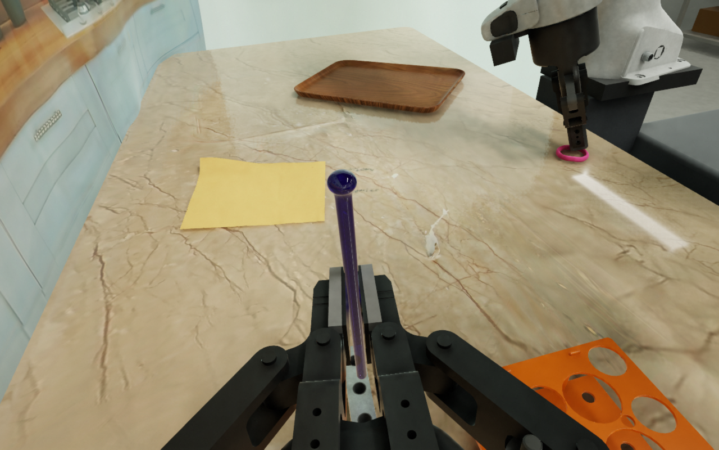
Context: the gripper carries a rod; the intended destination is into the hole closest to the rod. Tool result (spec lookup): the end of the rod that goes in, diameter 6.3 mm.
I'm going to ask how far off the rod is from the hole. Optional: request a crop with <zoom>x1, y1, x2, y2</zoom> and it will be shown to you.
<zoom>310, 300, 410, 400</zoom>
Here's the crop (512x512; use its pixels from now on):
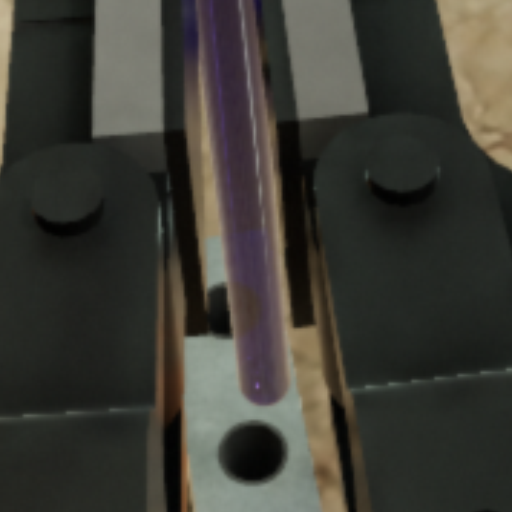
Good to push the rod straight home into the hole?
No. Tilt the rod's rear end 10° away from the camera, pivoting on its leading end. Shift the rod 2.2 mm left. Then push it straight in.
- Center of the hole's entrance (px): [253, 452]
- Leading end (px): [265, 388]
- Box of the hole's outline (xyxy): [222, 424, 283, 480]
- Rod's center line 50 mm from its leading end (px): [244, 189]
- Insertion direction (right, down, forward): [0.05, 0.80, 0.60]
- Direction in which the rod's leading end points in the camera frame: [0.05, 0.68, 0.73]
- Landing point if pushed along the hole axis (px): [270, 449]
